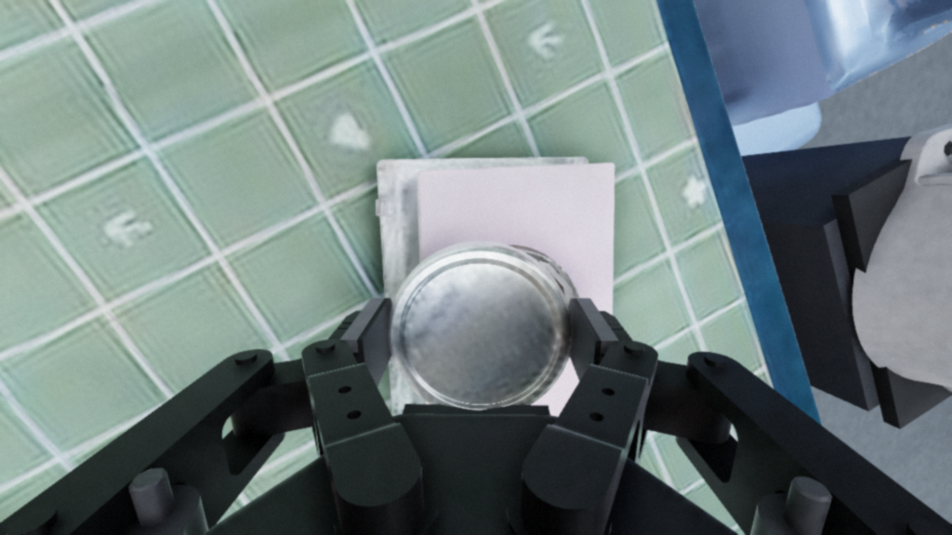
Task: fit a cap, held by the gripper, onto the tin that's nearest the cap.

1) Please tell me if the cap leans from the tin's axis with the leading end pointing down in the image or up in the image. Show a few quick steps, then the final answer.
Leading end at (480, 328)
10 mm back along its center line: (479, 338)
If it were straight, that would be at (486, 336)
The difference has a component of 1.6 px down in the image
At about 2.69 px/mm, that's 1.6 / 2.69 = 0.6 mm
Its back end leans asin(0.6 / 10) = 3° that way, so its leading end points up in the image
Final answer: up
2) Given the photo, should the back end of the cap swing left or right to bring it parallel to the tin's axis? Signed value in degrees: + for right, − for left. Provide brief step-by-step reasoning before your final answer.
Leading end at (480, 328)
10 mm back along its center line: (479, 338)
If it were straight, that would be at (486, 336)
The difference has a component of 6.4 px left
At about 2.75 px/mm, that's 6.4 / 2.75 = 2.3 mm
Its back end leans asin(2.3 / 10) = 13° that way, so its leading end points right
Final answer: 13
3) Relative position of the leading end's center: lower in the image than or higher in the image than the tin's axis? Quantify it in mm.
higher, 4.6 mm
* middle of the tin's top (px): (513, 324)
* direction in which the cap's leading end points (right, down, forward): [0.02, -0.23, 0.97]
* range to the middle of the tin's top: 17.6 cm
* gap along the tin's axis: 15.3 mm
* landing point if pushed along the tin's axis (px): (472, 316)
